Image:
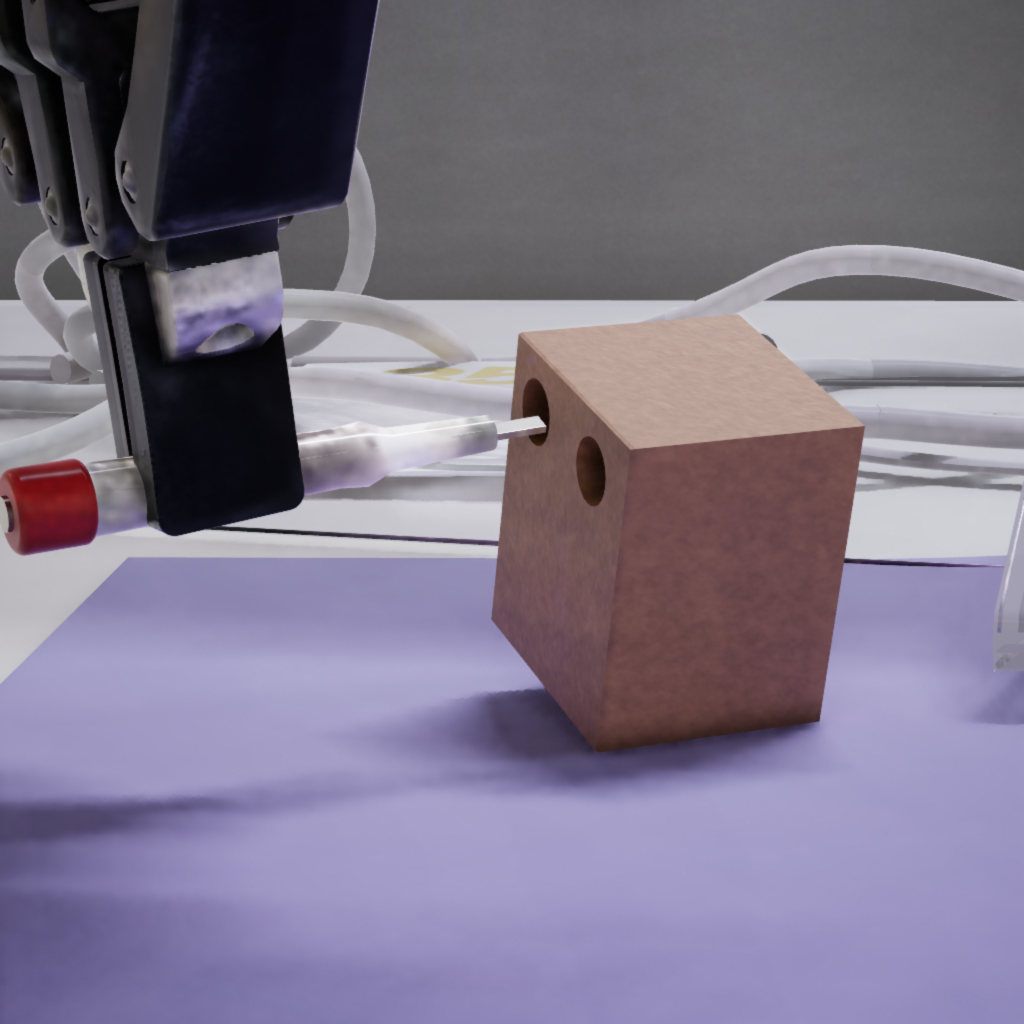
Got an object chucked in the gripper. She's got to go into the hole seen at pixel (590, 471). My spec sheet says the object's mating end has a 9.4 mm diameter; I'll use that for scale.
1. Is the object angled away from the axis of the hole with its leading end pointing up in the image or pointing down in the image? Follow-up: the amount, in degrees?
Up, 4°
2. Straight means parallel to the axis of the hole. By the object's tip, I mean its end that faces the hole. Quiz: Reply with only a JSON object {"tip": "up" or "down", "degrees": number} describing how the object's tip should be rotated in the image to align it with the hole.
{"tip": "down", "degrees": 4}
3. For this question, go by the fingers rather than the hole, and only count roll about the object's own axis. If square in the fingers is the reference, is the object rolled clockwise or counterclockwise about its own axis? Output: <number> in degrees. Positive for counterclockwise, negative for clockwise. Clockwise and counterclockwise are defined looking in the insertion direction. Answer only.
-25
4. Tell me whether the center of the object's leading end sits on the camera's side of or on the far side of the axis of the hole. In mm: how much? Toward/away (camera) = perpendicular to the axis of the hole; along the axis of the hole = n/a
Far side, 5 mm
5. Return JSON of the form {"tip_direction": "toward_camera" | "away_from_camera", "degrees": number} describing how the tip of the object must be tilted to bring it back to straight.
{"tip_direction": "toward_camera", "degrees": 2}
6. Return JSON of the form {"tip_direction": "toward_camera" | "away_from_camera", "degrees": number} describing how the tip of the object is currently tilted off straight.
{"tip_direction": "away_from_camera", "degrees": 2}
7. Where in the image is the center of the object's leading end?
(542, 424)
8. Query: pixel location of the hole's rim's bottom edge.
(594, 506)
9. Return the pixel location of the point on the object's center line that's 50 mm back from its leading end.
(220, 478)
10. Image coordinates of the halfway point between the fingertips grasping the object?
(213, 512)
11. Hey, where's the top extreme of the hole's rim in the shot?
(587, 435)
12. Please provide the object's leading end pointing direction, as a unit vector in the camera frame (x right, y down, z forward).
[0.90, -0.16, 0.41]
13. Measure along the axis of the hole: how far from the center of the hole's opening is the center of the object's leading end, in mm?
5 mm
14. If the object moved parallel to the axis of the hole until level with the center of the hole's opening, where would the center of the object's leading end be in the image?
(572, 421)
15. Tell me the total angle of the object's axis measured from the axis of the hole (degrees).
4°
